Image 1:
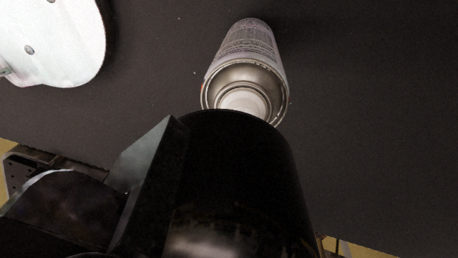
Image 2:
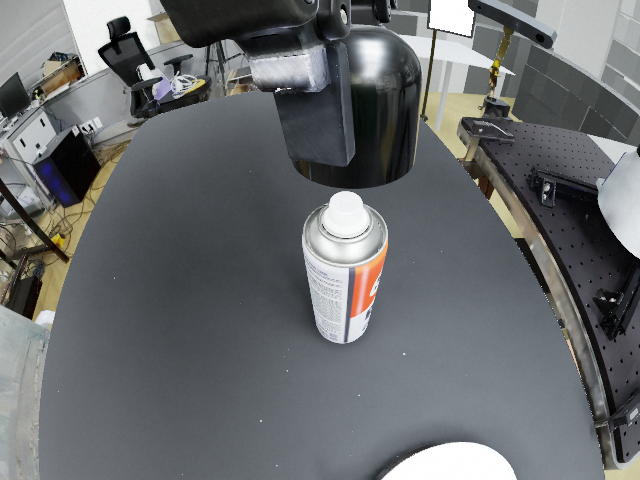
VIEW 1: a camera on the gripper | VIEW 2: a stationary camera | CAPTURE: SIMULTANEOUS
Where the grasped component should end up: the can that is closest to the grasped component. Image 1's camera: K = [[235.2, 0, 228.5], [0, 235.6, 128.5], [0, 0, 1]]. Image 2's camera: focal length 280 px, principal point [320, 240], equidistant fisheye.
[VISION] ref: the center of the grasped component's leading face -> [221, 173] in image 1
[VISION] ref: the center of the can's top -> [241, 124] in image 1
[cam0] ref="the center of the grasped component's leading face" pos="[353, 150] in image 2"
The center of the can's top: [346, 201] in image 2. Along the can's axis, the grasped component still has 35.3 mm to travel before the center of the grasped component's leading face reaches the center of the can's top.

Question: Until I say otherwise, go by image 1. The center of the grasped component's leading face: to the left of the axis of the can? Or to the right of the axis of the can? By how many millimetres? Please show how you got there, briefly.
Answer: Leading end at [221, 173], can at [241, 124]
Gap along the axis ≈ 35.3 mm
Pushed straight on, it lands at [230, 122]
Its miss has a component of 11.2 px to the left
Scale that way ≈ 2.04 px/mm
Offset = 11.2 / 2.04 = 5.5 mm
Answer: 5.5 mm left
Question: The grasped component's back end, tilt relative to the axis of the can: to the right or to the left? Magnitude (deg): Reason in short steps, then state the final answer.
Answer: Leading end at [221, 173]
30 mm back along its center line: [213, 254]
If it were straight, that would be at [206, 254]
The difference has a component of 6.7 px to the right
At about 3.89 px/mm, that's 6.7 / 3.89 = 1.7 mm
Its back end leans asin(1.7 / 30) = 3° that way, so its leading end points to the left
Answer: 3° right
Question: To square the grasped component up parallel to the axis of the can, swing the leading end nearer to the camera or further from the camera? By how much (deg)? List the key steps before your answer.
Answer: If it were straight, the grasped component would be seen about 44° from end-on
It's seen about 43° from end-on
Its back end leans 44 - 43 = 1° nearer to the camera, so its leading end points further from the camera
Answer: 1° nearer
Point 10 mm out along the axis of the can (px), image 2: [346, 187]
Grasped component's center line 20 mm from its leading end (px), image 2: [352, 107]
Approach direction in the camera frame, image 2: [0.05, 0.61, 0.79]
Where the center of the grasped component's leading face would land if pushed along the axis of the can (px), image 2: [350, 208]
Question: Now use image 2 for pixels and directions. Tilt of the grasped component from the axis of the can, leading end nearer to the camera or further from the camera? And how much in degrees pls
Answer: 3° nearer
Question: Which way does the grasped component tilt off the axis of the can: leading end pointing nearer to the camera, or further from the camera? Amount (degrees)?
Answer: 3° nearer
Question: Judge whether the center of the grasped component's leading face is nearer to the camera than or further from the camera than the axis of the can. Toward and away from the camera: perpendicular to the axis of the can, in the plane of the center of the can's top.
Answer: Nearer
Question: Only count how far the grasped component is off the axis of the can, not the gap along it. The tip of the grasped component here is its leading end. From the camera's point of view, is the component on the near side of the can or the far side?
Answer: The near side.
